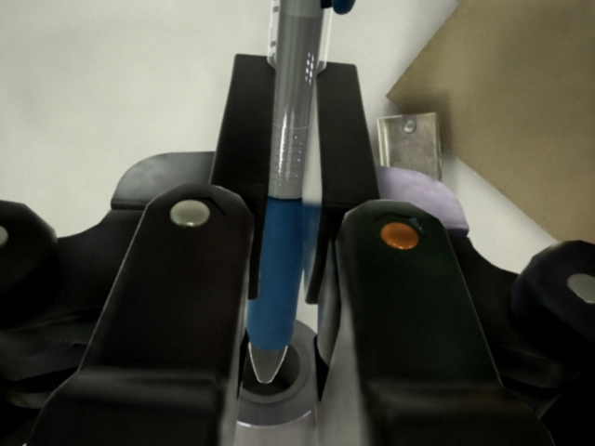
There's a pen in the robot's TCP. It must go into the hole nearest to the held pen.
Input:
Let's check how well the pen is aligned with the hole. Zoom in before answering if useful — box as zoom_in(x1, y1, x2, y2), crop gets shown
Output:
zoom_in(160, 226, 380, 446)
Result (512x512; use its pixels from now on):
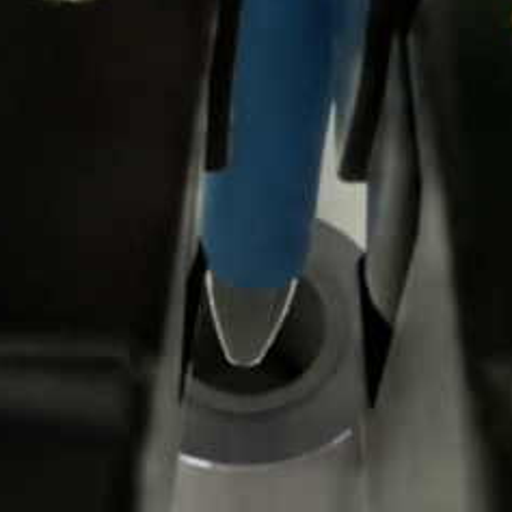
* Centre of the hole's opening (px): (247, 322)
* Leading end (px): (244, 352)
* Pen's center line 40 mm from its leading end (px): (276, 50)
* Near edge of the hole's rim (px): (247, 394)
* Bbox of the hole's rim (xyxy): [167, 256, 326, 394]

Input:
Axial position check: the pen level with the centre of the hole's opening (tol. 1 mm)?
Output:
Yes
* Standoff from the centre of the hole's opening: 0.04 cm
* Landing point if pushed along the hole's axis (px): (244, 354)
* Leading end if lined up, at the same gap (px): (247, 320)

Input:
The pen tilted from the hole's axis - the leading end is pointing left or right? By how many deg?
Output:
Left, 4.0 degrees

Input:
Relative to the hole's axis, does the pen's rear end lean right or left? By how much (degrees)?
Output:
Right, 4.0 degrees

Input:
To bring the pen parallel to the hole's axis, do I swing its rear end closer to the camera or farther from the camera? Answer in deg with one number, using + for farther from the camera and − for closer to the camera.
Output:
-8.2

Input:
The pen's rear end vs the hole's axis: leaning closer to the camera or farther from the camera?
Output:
Farther

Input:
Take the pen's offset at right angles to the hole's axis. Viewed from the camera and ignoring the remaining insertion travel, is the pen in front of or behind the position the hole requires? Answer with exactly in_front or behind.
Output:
in_front

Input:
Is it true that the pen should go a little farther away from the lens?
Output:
Yes
